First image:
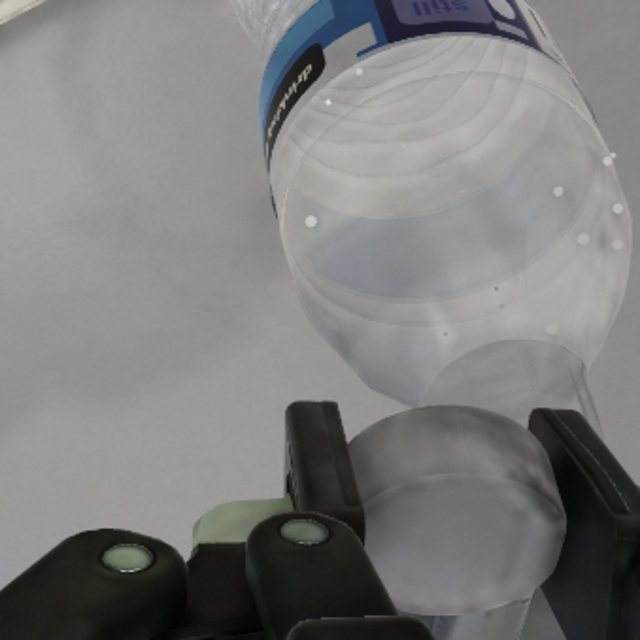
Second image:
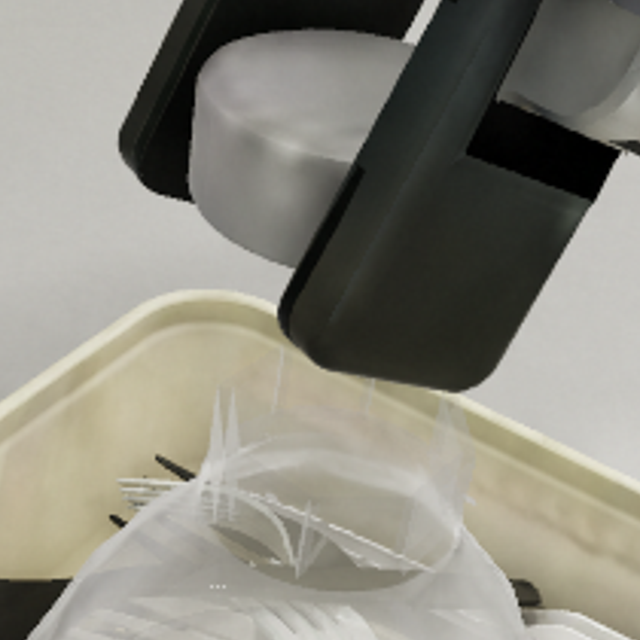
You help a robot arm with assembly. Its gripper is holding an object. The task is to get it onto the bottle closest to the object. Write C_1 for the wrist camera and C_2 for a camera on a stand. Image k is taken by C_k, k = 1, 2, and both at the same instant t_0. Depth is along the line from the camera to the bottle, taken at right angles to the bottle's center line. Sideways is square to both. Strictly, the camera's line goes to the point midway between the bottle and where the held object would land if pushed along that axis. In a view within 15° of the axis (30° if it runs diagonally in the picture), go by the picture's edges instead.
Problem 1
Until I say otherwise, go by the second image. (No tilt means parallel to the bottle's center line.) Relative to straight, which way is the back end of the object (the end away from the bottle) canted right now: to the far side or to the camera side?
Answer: Far side
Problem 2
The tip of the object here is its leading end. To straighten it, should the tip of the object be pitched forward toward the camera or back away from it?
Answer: The tip should be pitched back away from the camera.
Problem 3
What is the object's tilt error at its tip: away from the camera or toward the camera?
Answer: The tip is off by 3° toward the camera.
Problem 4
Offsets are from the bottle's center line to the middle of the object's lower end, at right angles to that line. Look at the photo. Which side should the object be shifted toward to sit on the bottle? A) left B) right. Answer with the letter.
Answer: B
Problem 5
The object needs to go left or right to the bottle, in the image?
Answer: Right
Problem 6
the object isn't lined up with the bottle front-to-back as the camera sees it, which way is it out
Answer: back, away from the camera
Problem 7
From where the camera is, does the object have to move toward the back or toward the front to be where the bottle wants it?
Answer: front
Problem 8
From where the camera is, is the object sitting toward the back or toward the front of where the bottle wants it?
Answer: back
